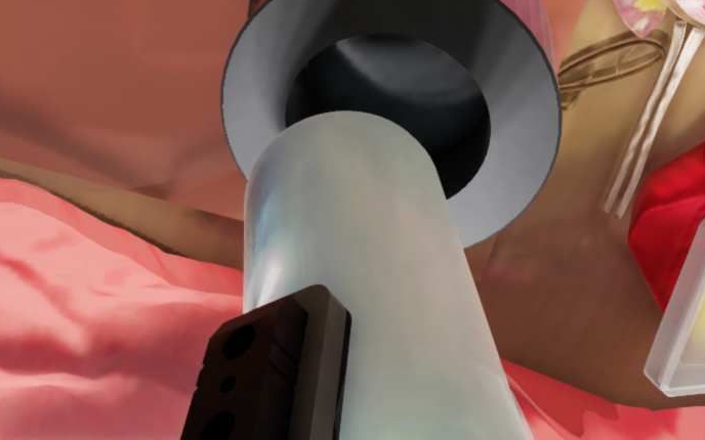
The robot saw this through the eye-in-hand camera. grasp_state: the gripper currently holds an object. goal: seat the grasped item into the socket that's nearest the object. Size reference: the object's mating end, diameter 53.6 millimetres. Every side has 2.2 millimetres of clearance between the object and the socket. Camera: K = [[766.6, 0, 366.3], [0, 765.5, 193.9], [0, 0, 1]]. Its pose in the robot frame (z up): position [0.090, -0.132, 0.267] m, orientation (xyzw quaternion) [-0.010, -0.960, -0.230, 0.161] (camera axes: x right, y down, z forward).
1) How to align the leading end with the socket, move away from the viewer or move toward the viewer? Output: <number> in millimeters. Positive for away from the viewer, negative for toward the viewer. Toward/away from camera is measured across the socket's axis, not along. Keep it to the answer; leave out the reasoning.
-15.6
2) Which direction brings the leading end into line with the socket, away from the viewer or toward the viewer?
toward
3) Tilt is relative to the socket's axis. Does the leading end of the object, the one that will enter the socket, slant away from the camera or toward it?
away
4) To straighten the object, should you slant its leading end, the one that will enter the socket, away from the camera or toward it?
toward
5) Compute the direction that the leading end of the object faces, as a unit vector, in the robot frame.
[-0.20, -0.09, -0.98]
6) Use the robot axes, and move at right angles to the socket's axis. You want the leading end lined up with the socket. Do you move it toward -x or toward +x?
-x
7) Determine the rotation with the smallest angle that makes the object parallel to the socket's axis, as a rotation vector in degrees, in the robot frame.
[-5, 14, 0]
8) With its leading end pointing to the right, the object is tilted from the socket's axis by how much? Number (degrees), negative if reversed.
-13
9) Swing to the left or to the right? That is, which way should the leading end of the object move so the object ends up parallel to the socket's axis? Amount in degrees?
13° right
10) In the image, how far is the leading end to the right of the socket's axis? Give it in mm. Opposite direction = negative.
-7.5
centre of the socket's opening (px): (386, 129)
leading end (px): (341, 191)
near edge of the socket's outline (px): (412, 37)
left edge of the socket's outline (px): (286, 103)
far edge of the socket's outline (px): (364, 208)
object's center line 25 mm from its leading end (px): (350, 244)
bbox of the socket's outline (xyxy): [285, 34, 490, 212]
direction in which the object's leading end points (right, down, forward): [-0.11, -0.53, 0.84]
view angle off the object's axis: 32°
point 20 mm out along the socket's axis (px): (376, 168)
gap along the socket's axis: 12.7 mm
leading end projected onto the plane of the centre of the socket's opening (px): (349, 167)
